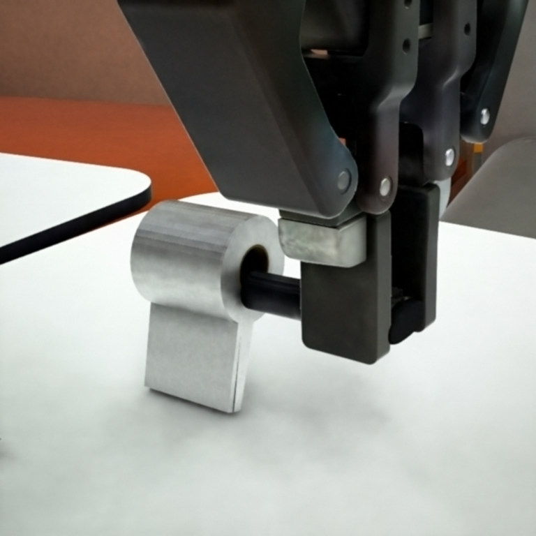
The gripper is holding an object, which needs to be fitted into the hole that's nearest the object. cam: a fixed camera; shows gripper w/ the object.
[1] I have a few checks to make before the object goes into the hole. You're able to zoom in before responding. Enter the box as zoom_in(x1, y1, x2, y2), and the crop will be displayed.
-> zoom_in(180, 240, 320, 380)
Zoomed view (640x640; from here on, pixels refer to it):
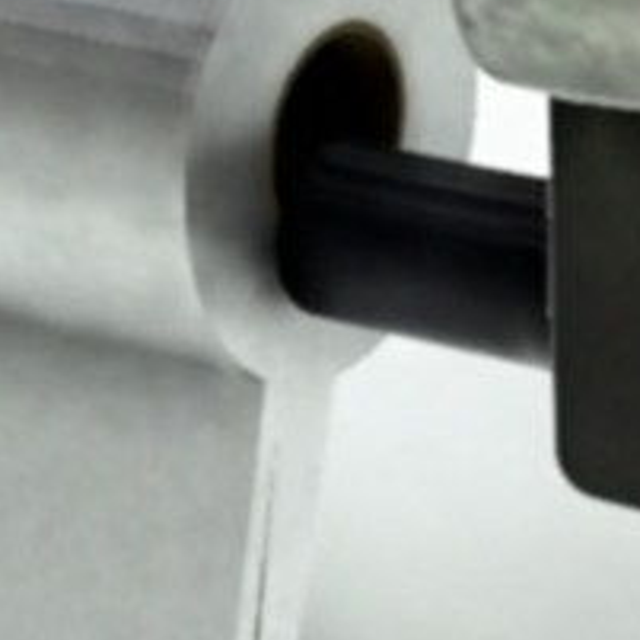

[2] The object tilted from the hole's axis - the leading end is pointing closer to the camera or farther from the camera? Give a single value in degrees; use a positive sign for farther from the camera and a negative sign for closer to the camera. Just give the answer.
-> 1

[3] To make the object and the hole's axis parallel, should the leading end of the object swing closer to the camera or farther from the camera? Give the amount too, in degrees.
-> 1° closer
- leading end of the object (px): [326, 226]
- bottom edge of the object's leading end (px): [307, 315]
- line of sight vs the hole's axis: 56°
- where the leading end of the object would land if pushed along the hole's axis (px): [323, 225]
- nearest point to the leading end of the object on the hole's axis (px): [340, 139]
